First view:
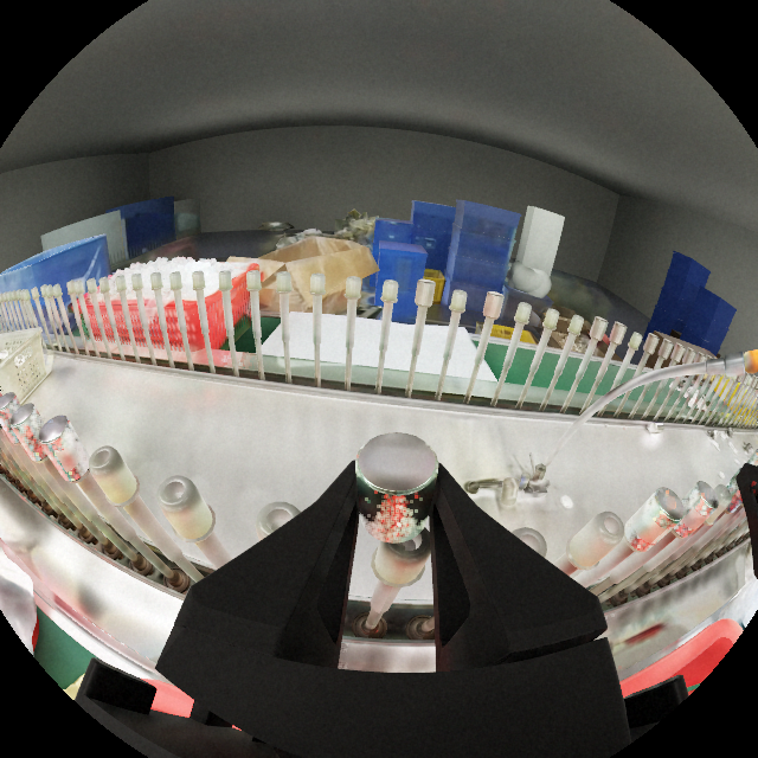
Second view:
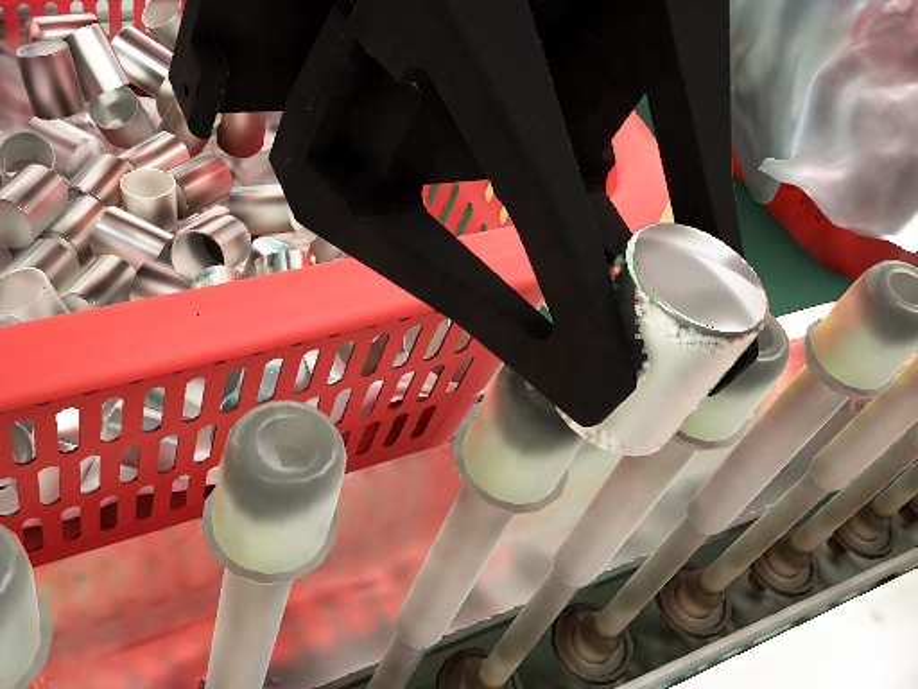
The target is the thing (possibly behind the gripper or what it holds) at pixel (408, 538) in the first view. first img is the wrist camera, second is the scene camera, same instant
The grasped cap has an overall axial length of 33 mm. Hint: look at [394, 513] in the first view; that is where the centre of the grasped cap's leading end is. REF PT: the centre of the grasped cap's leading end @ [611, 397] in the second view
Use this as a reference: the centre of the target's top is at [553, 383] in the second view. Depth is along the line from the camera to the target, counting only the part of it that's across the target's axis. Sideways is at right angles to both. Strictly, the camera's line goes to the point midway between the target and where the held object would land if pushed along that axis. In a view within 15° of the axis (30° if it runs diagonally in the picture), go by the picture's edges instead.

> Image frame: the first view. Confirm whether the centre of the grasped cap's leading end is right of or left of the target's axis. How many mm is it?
8.3 mm left
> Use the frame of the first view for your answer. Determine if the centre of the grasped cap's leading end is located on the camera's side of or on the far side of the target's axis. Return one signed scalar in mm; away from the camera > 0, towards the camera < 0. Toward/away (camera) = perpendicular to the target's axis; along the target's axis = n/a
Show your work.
The first view: lower end at [394, 513], target at [408, 538]
The second view: lower end at [611, 397], target at [553, 383]
Let g be the gap along the axis, d the offset away from the first view's camera, and s the offset to the right in the first view
s ≈ -8.3 mm
In the first view it looks 6.9 mm out along the axis: 0.46 g + 0.89 d + 0.07 s = 6.9
In the second view it looks 2.6 mm out along the axis: 0.67 g - 0.59 d - 0.44 s = 2.6
Solving: g = 4.0 mm, d = 6.3 mm
Final answer: 6.3
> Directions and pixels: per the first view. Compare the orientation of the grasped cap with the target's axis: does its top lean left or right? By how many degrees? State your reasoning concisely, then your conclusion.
Lower end at [394, 513]
30 mm back along its center line: [396, 464]
If it were straight, that would be at [407, 465]
The difference has a component of 10.2 px left
At about 3.25 px/mm, that's 10.2 / 3.25 = 3.1 mm
Its top leans asin(3.1 / 30) = 6° that way, so its lower end points right
Final answer: 6 degrees left
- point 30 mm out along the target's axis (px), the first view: [426, 496]
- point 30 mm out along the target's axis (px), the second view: [610, 273]
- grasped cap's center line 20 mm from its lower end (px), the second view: [664, 325]
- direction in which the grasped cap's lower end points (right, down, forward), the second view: [-0.34, 0.64, 0.69]
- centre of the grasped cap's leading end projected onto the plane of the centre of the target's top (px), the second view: [603, 410]
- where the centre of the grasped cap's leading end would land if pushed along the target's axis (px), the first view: [392, 518]
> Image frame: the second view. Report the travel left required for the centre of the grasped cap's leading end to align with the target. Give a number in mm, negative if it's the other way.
10.5
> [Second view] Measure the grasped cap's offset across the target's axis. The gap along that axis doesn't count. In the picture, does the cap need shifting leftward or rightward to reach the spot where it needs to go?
It needs shifting leftward.
